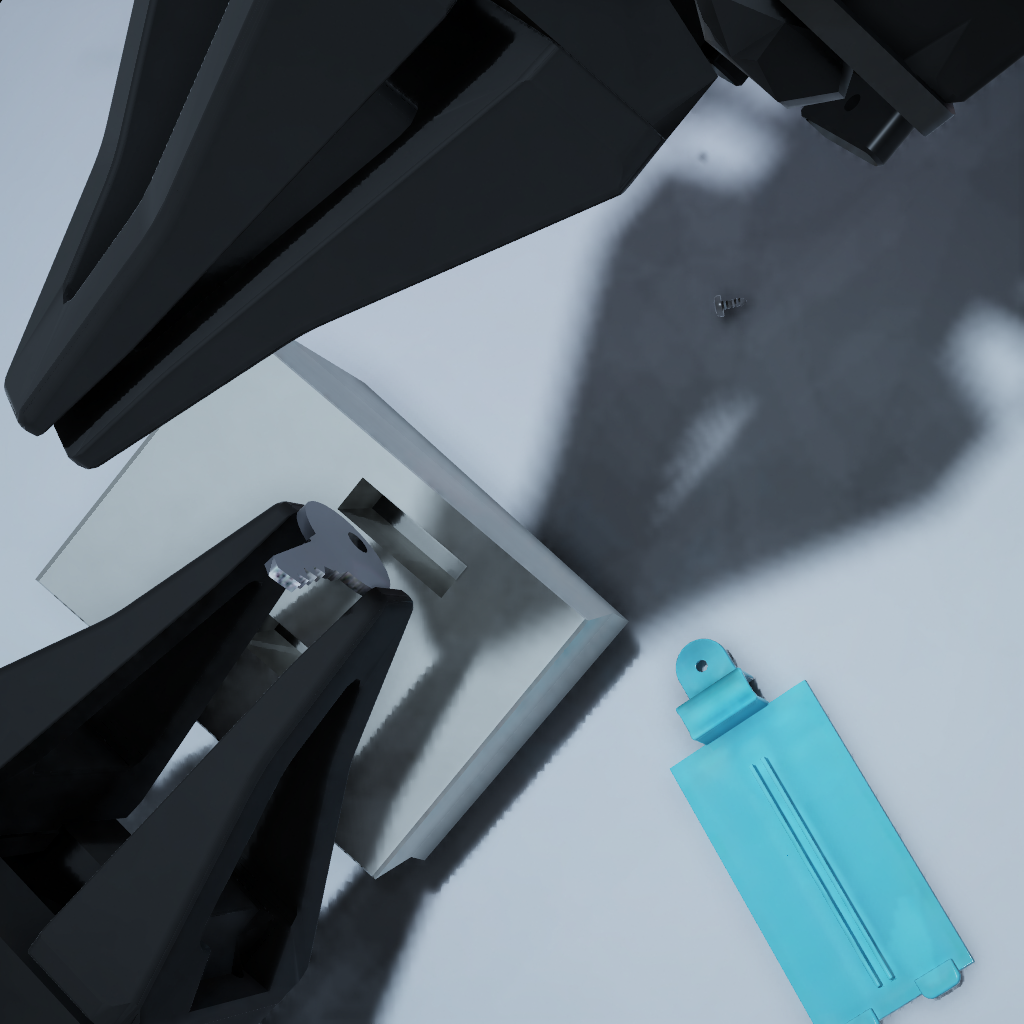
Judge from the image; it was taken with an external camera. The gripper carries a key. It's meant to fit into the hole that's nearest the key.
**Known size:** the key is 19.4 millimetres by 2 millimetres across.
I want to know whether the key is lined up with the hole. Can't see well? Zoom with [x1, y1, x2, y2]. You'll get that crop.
[170, 390, 510, 730]
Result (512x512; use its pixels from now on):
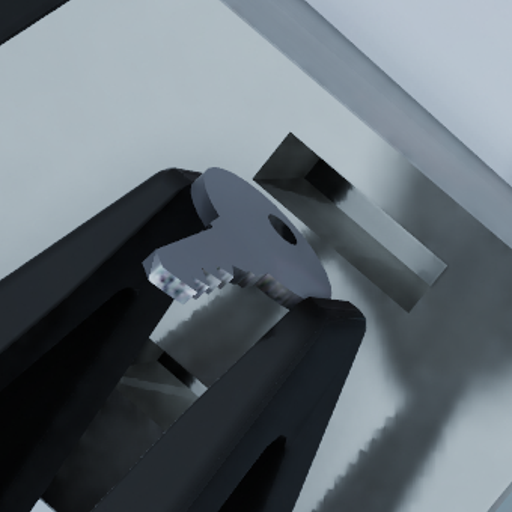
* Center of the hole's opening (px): (349, 222)
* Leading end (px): (288, 231)
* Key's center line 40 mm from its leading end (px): (166, 274)
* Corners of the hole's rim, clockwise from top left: (290, 131), (447, 265), (408, 313), (251, 179)
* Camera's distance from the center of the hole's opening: 44.4 cm
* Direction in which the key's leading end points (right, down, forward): [0.25, -0.09, 0.96]
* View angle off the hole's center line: 13°

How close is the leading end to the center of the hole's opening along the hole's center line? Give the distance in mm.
Can't tell exactly when looking along the axis: about 8 to 53 mm. A look from the side would help.
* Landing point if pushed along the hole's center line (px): (351, 226)

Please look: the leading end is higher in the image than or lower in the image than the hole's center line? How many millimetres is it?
Lower, 0.5 mm

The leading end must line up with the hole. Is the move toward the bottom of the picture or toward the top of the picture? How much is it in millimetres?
Up, 0.5 mm

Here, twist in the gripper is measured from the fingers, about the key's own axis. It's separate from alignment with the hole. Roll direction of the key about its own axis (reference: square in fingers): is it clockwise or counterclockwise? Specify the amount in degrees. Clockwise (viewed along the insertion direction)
Clockwise, 9°

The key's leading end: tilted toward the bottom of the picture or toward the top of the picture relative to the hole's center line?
Up

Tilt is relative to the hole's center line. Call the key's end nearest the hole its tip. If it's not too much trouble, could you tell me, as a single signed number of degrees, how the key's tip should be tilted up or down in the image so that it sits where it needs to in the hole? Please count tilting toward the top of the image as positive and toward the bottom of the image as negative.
-5°

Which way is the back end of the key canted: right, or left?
It's canted left.

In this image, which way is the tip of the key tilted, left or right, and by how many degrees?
Right, 3 degrees

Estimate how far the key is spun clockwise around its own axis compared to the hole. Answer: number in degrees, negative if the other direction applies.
+9

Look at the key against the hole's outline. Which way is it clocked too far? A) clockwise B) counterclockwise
A
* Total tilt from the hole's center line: 6°
